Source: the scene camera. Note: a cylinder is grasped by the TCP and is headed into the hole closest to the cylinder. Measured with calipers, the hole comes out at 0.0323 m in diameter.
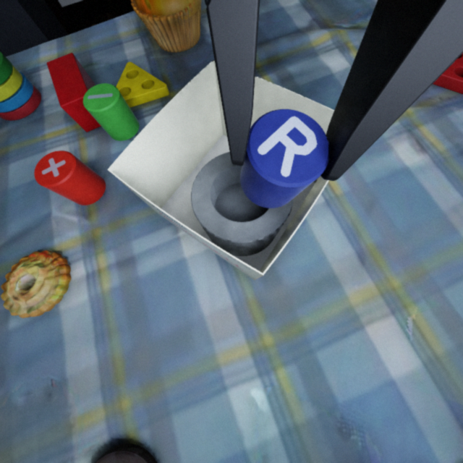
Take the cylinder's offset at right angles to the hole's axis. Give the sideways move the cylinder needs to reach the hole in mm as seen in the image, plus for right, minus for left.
-12.7 mm
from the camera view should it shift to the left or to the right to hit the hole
to the left
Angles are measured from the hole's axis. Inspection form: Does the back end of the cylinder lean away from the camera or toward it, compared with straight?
The back end leans 8° toward the camera.
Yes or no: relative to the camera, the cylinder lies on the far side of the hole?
Yes
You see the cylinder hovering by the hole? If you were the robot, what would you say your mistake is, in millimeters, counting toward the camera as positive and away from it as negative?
-4.9 mm
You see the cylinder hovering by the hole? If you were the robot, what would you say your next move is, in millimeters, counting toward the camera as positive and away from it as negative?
+4.9 mm
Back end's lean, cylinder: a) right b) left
a
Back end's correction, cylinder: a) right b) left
b
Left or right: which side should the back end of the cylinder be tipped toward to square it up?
Left
